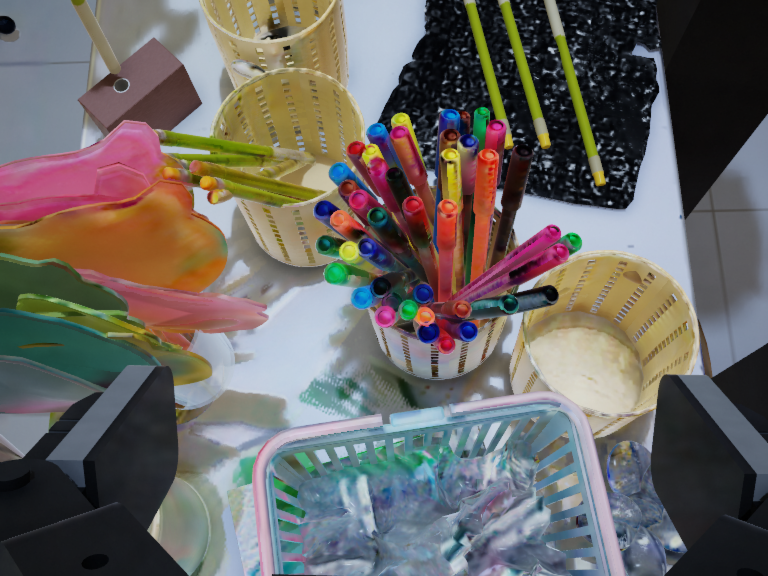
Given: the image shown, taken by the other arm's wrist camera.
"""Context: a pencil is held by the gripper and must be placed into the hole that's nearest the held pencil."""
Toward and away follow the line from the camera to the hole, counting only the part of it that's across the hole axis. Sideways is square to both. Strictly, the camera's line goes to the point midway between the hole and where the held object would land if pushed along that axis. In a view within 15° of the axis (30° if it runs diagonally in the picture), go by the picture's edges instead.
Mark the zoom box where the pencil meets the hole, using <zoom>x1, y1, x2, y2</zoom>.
<zoom>60, 20, 160, 120</zoom>
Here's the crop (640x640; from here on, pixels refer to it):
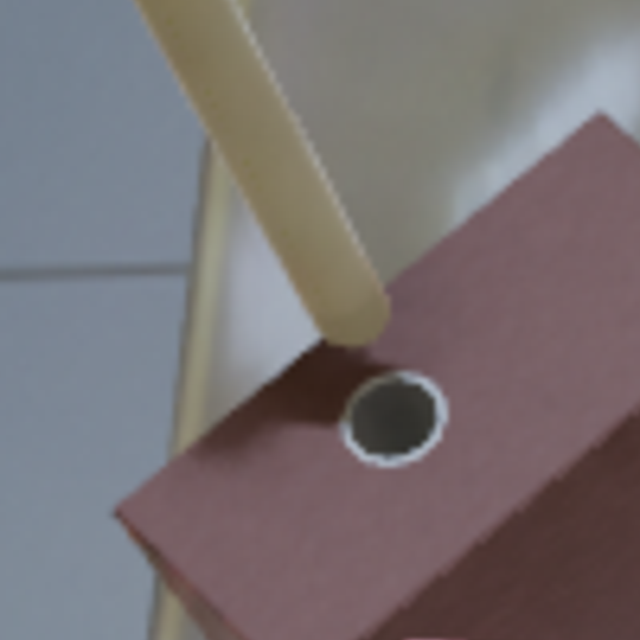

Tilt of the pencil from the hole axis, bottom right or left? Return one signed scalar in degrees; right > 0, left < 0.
-3

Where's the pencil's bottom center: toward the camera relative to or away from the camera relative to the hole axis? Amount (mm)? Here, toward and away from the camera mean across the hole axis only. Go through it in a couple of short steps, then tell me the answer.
Bottom at (358, 325), hole at (393, 419)
Gap along the axis ≈ 11.4 mm
Pushed straight in, it lands at (398, 389)
Its miss has a component of 23.2 px away from the camera
Scale that way ≈ 8.64 px/mm
Offset = 23.2 / 8.64 = 2.7 mm
Answer: away, 2.7 mm

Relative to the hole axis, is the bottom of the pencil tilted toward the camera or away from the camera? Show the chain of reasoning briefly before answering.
If it were straight, the pencil would be seen about 38° from end-on
It's seen about 41° from end-on
Its top leans 41 - 38 = 3° away from the camera, so its bottom points toward the camera
Answer: toward

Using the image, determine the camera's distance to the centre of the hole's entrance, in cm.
56.4 cm
